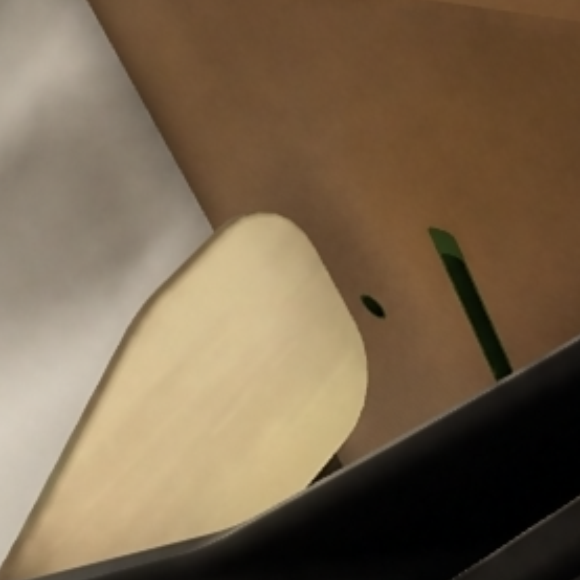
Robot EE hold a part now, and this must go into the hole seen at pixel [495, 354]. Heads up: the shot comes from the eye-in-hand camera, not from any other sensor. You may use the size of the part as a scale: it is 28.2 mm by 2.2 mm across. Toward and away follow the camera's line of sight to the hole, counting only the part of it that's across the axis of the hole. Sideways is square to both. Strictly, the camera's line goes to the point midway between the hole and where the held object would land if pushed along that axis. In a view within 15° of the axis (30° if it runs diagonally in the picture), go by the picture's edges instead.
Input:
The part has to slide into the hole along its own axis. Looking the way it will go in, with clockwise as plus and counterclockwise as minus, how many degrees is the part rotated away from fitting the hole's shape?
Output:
-11°
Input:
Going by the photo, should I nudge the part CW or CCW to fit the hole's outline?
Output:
Nudge it 11° CW.
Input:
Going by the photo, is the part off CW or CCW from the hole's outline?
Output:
It's off 11° CCW.
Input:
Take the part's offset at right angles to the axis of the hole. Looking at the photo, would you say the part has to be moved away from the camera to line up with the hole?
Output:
No
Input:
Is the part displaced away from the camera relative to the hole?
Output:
Yes
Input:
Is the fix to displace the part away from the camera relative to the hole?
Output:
No
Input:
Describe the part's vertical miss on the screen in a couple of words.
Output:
Too far up
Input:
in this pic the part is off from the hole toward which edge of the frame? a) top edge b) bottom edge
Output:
a
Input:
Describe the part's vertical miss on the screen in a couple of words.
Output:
Too far up
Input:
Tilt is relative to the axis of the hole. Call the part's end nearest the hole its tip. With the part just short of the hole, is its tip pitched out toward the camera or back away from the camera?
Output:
Back away from the camera
